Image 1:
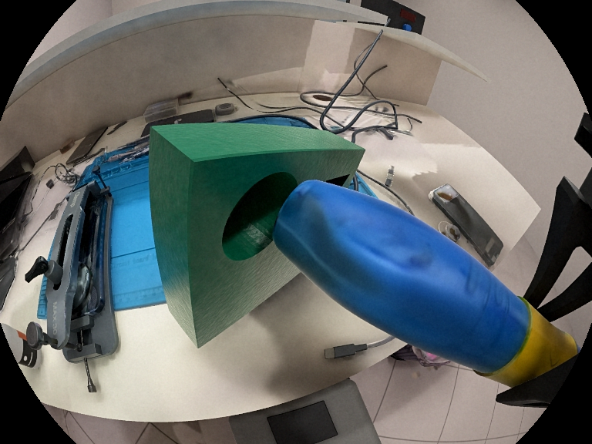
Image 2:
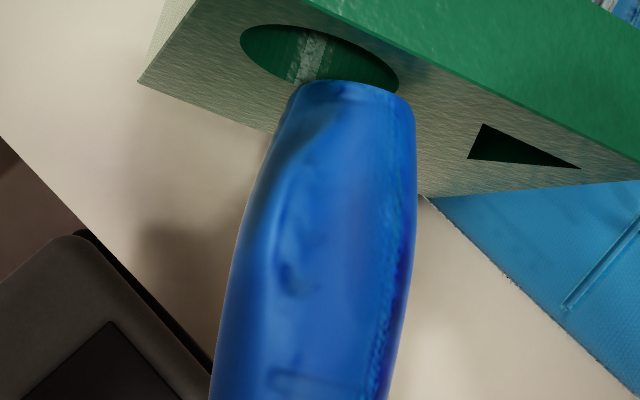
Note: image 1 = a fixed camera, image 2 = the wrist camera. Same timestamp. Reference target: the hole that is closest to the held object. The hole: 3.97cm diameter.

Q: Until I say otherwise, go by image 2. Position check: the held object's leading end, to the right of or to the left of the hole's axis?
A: right
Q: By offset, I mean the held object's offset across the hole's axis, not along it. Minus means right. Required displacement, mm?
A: 10.4 mm
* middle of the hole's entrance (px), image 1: [264, 219]
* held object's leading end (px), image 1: [293, 211]
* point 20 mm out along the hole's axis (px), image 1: [304, 250]
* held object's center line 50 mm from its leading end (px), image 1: [406, 278]
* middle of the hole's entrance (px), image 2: [318, 65]
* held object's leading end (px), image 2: [354, 98]
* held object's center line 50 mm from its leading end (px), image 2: [314, 306]
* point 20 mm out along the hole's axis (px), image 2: [295, 143]
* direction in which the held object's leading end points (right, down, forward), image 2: [0.19, -0.97, 0.17]
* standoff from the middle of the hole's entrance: 5.5 mm
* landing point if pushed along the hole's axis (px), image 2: [360, 77]
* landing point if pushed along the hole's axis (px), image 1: [282, 204]
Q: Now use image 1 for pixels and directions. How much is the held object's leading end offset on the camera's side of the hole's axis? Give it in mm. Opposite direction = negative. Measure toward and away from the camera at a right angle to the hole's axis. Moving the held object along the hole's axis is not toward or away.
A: -5.2
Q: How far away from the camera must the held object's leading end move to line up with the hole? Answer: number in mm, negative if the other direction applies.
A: -5.2
